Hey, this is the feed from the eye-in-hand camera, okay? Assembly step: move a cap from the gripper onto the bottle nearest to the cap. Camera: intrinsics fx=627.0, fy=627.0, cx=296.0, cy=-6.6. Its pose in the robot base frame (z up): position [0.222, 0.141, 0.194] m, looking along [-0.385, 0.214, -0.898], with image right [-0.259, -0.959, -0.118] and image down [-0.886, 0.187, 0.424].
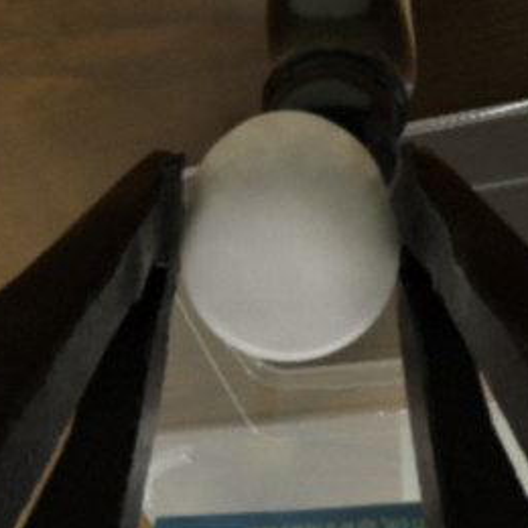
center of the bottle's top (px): (328, 159)
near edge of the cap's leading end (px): (296, 110)
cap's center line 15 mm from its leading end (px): (289, 237)
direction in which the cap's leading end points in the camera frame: [-0.03, -0.04, 1.00]
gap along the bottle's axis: 10.1 mm
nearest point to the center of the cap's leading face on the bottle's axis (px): (324, 200)
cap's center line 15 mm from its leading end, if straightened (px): (274, 273)
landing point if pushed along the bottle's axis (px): (295, 156)

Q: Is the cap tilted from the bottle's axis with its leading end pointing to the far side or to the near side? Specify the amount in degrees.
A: 24° to the far side

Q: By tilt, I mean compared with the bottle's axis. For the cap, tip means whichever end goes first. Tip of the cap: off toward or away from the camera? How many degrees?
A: Away, 24°

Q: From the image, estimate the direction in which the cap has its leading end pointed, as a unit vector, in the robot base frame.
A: [-0.34, 0.24, -0.91]

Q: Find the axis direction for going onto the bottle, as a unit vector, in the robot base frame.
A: [0.00, 0.00, -1.00]

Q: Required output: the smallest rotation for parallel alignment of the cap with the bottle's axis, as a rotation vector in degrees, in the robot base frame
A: [-14, -20, 0]

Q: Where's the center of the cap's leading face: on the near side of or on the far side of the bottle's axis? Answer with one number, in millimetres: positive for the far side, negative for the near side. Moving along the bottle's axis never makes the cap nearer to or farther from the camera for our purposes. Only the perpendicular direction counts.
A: 0.7

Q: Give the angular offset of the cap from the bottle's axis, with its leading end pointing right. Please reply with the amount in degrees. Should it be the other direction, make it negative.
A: -6

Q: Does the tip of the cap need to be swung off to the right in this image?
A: Yes.

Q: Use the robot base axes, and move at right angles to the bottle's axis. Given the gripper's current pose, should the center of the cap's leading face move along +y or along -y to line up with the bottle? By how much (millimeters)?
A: 5.7 mm -y

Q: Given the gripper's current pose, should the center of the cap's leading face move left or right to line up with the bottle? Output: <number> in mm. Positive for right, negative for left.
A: 5.9

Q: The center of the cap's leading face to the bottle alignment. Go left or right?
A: right
